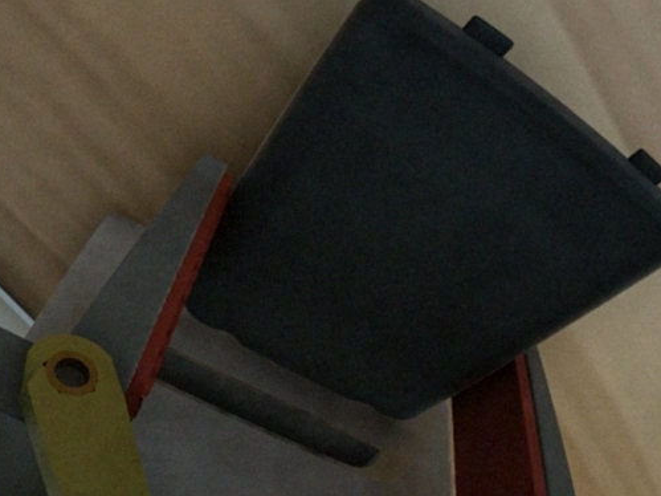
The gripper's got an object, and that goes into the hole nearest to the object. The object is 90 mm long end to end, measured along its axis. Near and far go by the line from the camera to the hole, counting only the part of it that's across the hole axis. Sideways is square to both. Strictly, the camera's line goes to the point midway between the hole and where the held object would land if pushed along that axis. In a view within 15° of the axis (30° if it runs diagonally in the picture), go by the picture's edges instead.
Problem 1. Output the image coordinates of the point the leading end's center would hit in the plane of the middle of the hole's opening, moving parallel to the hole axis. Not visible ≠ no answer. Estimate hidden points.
(292, 370)
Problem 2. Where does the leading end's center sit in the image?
(296, 365)
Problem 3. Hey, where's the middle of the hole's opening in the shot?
(246, 403)
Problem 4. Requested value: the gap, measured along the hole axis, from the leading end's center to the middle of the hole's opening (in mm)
2 mm
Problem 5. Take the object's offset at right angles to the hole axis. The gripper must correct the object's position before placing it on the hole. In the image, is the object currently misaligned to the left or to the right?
To the right
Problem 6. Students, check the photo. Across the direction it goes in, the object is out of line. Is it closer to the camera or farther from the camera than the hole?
Farther
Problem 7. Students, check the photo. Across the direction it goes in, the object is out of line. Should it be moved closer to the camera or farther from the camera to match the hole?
Closer
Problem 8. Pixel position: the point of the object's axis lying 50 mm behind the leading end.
(422, 250)
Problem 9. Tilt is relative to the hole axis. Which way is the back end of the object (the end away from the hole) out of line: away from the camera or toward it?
Toward it
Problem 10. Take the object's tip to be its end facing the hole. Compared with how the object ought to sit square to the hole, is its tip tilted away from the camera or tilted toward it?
Away from the camera
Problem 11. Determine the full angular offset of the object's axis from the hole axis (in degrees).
15°
